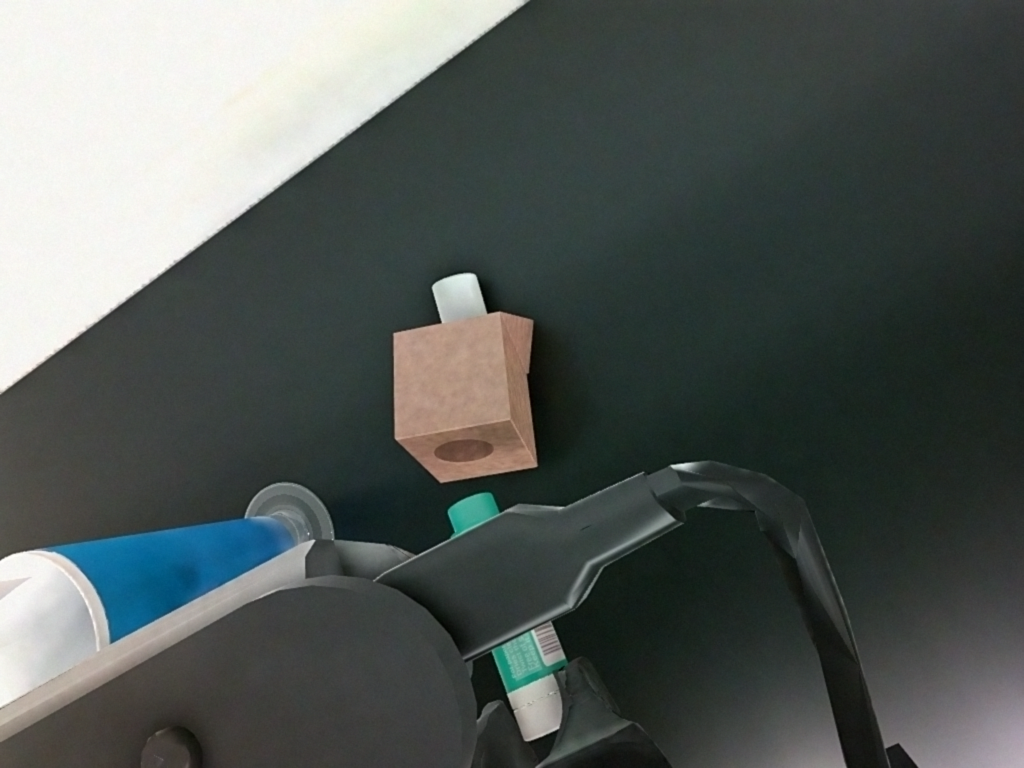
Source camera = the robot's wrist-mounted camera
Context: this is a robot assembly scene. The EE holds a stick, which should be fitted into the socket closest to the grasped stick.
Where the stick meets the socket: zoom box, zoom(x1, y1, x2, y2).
zoom(180, 268, 680, 768)
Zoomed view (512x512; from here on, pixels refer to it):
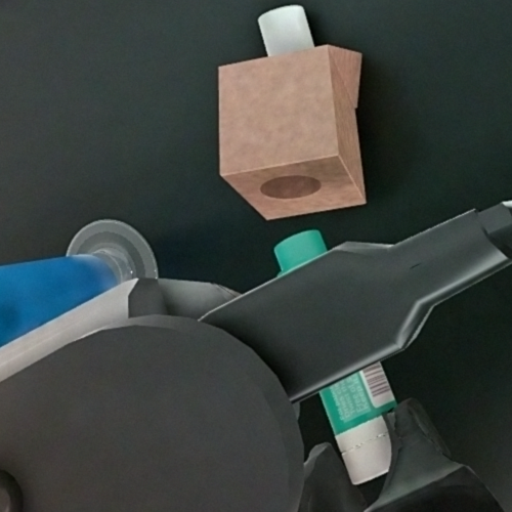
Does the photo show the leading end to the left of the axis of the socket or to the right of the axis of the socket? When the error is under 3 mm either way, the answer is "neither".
neither
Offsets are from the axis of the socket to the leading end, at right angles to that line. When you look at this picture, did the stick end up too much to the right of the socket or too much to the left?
right
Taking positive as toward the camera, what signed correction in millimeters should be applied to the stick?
-15.2 mm
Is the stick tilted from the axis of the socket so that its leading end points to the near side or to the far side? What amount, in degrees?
1 degree to the near side
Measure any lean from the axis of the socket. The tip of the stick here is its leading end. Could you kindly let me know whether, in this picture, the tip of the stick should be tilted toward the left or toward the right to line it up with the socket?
The tip should be tilted toward the right.
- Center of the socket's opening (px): (290, 187)
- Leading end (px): (297, 241)
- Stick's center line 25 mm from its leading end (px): (326, 317)
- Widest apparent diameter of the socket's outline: 62 px
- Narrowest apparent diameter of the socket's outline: 23 px
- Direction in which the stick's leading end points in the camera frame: [-0.38, -0.83, 0.40]
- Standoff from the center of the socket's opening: 24.1 mm
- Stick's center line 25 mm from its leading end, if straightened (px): (302, 323)
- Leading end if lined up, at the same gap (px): (295, 255)
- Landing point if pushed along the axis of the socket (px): (292, 170)
